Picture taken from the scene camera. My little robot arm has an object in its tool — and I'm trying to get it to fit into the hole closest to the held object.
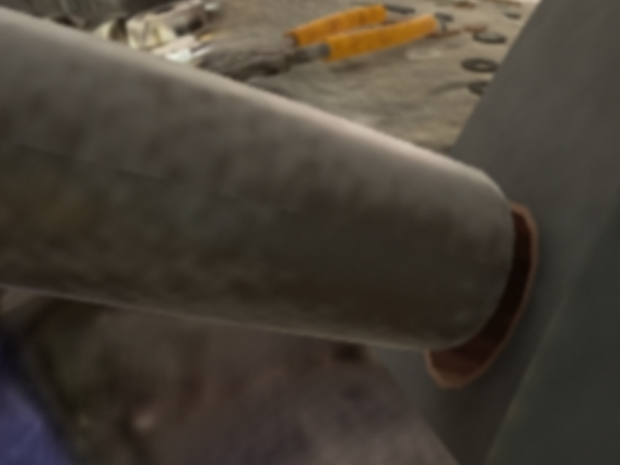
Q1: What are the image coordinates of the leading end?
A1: (459, 261)
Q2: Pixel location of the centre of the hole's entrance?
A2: (474, 292)
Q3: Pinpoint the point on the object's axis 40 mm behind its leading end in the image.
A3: (120, 176)
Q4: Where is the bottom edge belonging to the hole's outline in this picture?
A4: (439, 377)
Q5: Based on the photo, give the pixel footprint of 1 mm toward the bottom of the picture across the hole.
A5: 8.0
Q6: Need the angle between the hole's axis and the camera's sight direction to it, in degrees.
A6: 63 degrees
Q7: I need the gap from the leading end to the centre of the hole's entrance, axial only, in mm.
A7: 4.9 mm
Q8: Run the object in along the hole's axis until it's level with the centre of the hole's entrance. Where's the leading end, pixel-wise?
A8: (492, 276)
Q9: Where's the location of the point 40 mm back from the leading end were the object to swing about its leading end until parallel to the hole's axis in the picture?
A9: (144, 115)
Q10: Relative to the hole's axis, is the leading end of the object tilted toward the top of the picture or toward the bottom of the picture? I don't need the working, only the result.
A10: up
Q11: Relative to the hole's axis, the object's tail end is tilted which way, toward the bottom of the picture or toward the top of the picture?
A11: down
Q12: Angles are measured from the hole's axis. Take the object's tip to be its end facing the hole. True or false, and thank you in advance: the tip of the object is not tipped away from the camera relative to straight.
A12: False
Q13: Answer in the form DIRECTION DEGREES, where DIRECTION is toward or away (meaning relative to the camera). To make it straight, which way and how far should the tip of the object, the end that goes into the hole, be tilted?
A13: toward 9
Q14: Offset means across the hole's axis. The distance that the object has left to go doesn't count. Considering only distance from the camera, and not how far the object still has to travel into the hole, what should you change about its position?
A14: Move it farther from the camera
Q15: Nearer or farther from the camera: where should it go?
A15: farther
